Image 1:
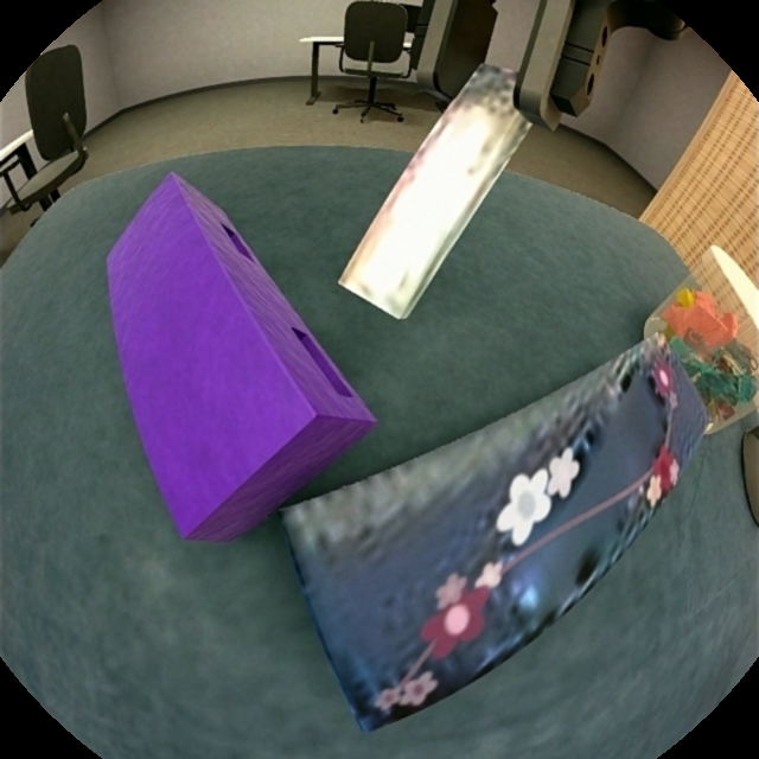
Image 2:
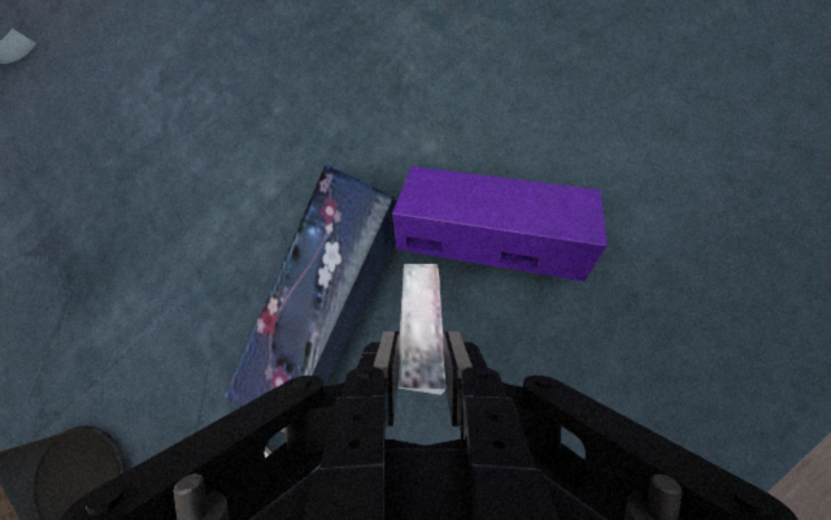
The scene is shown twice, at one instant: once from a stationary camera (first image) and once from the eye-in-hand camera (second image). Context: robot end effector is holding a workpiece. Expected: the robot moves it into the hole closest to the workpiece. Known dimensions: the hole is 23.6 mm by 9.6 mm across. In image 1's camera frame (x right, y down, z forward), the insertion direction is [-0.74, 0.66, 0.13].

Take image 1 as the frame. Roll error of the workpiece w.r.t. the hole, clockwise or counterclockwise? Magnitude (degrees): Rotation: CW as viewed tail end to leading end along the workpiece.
Counterclockwise, 0.7 deg

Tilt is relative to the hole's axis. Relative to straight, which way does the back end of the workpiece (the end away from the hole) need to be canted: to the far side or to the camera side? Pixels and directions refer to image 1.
Far side

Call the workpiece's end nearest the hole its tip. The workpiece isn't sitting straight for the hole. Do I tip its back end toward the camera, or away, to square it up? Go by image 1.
Away
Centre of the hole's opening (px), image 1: (321, 361)
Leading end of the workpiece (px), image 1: (372, 302)
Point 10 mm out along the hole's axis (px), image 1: (350, 333)
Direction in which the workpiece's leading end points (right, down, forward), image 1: [-0.50, 0.83, 0.25]
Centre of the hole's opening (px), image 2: (424, 244)
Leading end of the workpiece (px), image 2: (421, 268)
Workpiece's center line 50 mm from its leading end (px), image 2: (421, 335)
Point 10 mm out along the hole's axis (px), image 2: (420, 256)
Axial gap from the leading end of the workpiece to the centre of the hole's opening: 19 mm
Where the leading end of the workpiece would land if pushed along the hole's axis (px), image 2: (427, 245)
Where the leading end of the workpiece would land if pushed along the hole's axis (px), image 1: (316, 354)

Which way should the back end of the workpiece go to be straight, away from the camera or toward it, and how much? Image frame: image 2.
Away from the camera, 15.0 degrees.

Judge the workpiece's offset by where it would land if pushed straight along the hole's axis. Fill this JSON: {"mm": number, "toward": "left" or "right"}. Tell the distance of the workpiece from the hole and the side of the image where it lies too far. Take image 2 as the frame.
{"mm": 2, "toward": "right"}

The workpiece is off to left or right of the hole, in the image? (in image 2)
Right

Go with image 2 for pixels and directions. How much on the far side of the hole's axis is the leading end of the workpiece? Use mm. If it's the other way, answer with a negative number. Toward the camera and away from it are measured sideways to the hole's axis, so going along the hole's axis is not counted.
0
